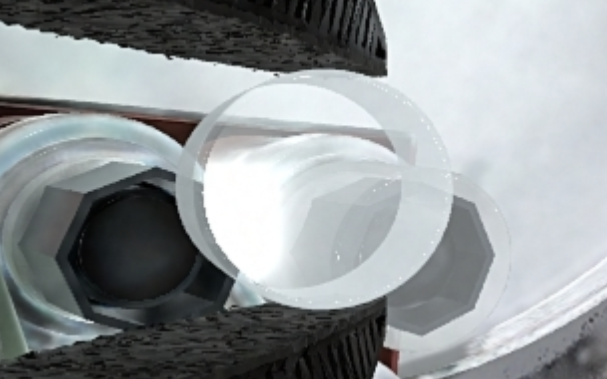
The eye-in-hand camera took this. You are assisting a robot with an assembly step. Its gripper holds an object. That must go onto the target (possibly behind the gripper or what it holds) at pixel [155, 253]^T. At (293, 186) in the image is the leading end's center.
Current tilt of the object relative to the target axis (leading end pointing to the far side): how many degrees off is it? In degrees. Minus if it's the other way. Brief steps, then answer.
If it were straight, the object would be seen about 19° from end-on
It's seen about 7° from end-on
Its rear end leans 19 - 7 = 12° to the near side, so its leading end points to the far side
Answer: 12

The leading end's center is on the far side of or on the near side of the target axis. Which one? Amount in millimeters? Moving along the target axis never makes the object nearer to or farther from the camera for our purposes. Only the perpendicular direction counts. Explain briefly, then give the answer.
Leading end at (293, 186), target at (155, 253)
Gap along the axis ≈ 11.3 mm
Pushed straight on, it lands at (267, 182)
Its miss has a component of 89.1 px to the far side
Scale that way ≈ 7.02 px/mm
Offset = 89.1 / 7.02 = 12.7 mm
Answer: Far side, 12.7 mm

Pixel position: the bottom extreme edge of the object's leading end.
(266, 287)

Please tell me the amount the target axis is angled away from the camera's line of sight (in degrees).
15°
